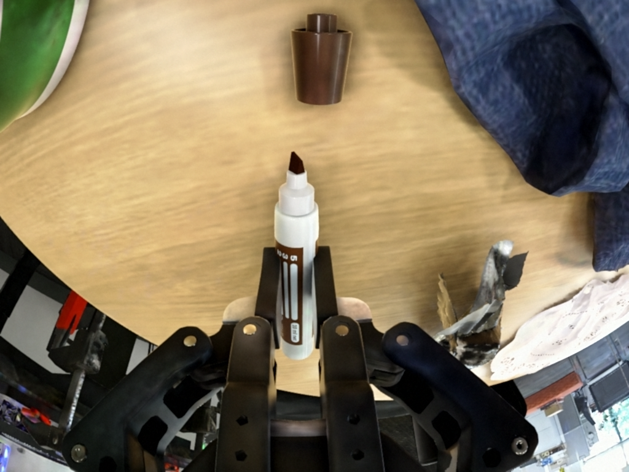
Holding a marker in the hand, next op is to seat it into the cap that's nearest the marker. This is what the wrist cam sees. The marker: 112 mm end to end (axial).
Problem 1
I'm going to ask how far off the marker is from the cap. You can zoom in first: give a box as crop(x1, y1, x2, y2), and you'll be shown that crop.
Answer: crop(170, 60, 360, 250)
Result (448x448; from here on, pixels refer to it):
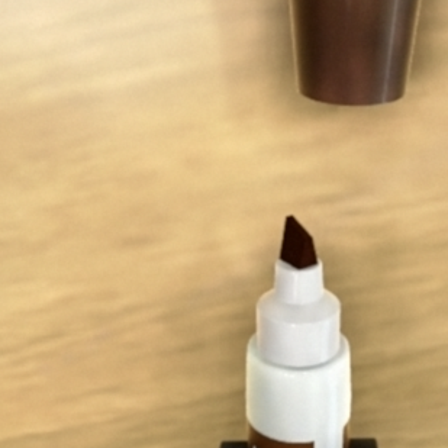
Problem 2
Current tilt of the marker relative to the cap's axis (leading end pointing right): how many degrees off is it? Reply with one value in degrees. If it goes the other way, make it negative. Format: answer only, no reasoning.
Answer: 1
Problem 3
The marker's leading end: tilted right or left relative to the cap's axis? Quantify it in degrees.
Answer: right, 1°
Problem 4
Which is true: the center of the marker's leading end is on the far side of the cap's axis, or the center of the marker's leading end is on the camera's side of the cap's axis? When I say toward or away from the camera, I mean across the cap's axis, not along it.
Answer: camera's side
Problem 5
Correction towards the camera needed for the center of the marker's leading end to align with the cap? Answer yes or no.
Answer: no
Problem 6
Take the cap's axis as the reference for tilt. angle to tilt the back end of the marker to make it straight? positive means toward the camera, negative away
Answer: -6°
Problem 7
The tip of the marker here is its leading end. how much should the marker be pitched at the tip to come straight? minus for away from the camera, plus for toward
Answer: +6°
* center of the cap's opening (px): [351, 89]
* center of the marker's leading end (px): [296, 219]
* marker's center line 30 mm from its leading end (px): [296, 392]
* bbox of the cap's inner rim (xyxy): [301, 76, 401, 104]
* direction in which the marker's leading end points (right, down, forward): [0.04, -0.80, -0.60]
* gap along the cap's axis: 16.5 mm
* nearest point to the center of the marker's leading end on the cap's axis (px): [347, 193]
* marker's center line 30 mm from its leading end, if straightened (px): [298, 382]
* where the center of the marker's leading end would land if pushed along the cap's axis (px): [296, 108]
